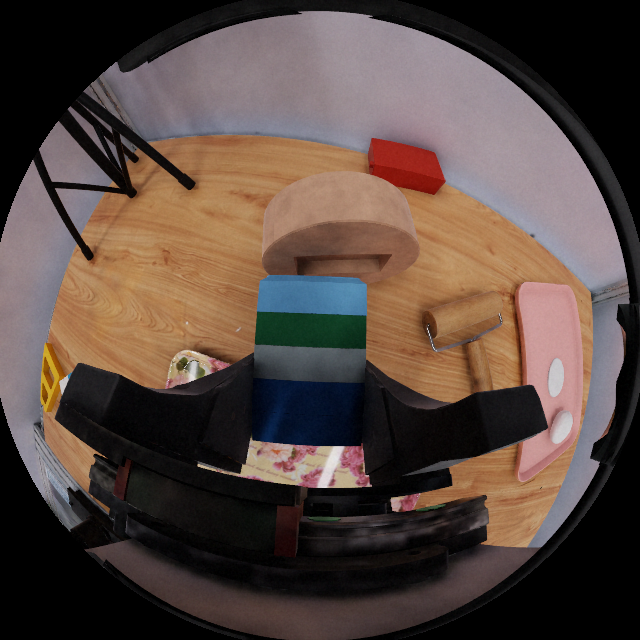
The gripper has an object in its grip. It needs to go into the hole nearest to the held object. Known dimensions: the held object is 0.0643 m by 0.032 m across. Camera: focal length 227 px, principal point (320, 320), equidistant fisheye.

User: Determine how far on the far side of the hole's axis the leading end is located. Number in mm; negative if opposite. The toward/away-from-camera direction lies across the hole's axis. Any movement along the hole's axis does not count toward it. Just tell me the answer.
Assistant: -8
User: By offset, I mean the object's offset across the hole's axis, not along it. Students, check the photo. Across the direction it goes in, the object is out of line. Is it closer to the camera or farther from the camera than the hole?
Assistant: Closer
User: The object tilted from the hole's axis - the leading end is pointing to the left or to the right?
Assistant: Right
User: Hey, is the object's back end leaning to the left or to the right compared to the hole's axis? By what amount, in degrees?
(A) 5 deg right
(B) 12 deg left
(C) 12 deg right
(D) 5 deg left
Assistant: D
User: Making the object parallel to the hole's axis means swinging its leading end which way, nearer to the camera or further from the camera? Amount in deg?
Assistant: Nearer, 1 deg
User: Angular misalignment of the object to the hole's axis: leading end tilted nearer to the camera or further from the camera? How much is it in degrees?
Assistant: Further, 1 deg
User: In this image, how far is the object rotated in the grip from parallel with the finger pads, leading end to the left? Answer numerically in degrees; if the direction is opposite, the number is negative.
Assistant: 0
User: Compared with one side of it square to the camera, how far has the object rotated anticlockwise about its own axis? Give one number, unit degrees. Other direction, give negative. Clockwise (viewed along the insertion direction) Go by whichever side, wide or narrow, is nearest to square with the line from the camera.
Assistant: 2
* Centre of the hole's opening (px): (341, 264)
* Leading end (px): (313, 282)
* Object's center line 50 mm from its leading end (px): (310, 359)
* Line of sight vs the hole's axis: 67 deg
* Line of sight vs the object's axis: 71 deg
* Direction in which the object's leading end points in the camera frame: [0.04, -0.99, 0.17]
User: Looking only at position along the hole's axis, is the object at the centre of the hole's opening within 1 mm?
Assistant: No
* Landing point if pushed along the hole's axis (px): (312, 262)
